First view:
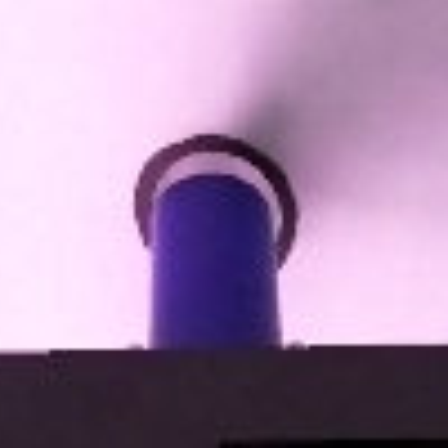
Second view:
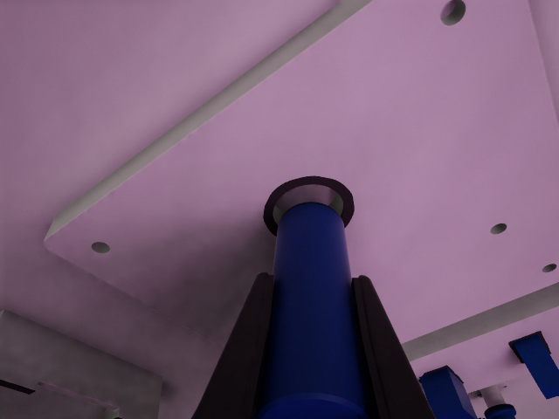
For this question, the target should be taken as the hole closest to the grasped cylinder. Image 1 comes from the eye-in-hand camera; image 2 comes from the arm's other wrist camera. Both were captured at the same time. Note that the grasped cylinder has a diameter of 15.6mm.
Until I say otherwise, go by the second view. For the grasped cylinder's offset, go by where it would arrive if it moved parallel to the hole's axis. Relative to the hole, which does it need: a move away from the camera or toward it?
toward
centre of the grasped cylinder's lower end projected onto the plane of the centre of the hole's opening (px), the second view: [308, 218]
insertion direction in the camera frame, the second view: [-0.09, -0.67, 0.73]
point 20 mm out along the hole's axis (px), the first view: [195, 312]
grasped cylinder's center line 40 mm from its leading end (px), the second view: [312, 375]
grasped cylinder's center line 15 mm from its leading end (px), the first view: [214, 317]
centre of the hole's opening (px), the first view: [216, 213]
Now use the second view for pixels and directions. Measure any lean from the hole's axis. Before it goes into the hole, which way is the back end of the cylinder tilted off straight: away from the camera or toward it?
The back end is tilted 14.2° toward the camera.
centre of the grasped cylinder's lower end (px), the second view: [310, 229]
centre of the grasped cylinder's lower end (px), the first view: [211, 217]
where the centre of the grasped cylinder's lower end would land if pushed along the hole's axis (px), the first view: [215, 199]
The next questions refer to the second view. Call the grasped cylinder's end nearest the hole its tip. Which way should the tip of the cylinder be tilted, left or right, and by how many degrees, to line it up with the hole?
Left, 5.8 degrees
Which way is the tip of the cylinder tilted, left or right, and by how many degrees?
Right, 5.8 degrees
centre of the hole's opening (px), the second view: [308, 212]
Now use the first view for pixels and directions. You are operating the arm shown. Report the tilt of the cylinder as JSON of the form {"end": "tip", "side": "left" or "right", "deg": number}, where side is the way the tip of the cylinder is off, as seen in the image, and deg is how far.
{"end": "tip", "side": "left", "deg": 10.8}
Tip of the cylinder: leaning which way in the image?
Left
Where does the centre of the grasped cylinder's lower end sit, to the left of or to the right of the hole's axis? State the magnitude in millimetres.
left, 0.5 mm
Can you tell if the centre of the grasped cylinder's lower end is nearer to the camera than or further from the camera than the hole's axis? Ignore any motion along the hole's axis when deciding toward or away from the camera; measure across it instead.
nearer
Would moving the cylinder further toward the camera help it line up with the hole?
No
